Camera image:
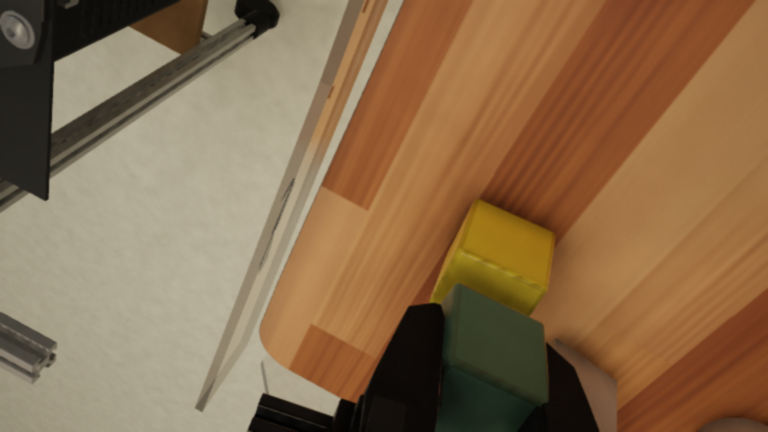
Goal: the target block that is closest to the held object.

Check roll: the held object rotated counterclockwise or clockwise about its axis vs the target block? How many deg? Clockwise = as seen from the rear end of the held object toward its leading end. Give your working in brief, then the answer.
Across its leading end, its midline runs from x=432, y=310 to x=518, y=352
Matched to the target block, that would run from x=429, y=315 to x=522, y=348
So it's rolled about 8° clockwise
Final answer: 8° clockwise
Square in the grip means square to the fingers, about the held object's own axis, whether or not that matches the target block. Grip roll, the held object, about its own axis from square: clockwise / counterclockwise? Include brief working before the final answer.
Across its leading end, its midline runs from x=432, y=310 to x=518, y=352
Square in the fingers, that would run from x=429, y=315 to x=522, y=347
So it's rolled about 9° clockwise
Final answer: Clockwise
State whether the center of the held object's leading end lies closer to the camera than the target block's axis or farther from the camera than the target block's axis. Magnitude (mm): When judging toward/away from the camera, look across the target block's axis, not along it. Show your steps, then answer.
Leading end at x=476, y=331, target block at x=483, y=301
Gap along the axis ≈ 13.6 mm
Pushed straight on, it lands at x=484, y=300
Its miss has a component of 0.7 px closer to the camera
Scale that way ≈ 2.46 px/mm
Offset = 0.7 / 2.46 = 0.3 mm
Final answer: 0.3 mm closer
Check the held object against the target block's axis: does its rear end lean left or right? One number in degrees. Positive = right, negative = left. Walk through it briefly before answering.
Leading end at x=476, y=331
20 mm back along its center line: x=472, y=386
If it were straight, that would be at x=461, y=385
The difference has a component of 11.0 px right
At about 3.95 px/mm, that's 11.0 / 3.95 = 2.8 mm
Its rear end leans asin(2.8 / 20) = 8° that way, so its leading end points left
Final answer: 8
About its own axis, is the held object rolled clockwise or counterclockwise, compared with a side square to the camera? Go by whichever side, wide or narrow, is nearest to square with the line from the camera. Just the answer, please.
Clockwise
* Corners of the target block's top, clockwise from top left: x=456, y=248, x=549, y=290, x=508, y=349, x=425, y=310
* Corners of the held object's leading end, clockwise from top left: x=457, y=278, x=546, y=322, x=492, y=379, x=410, y=340
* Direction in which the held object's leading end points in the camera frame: [0.17, -0.56, 0.81]
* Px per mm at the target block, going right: 3.4
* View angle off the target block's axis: 42°
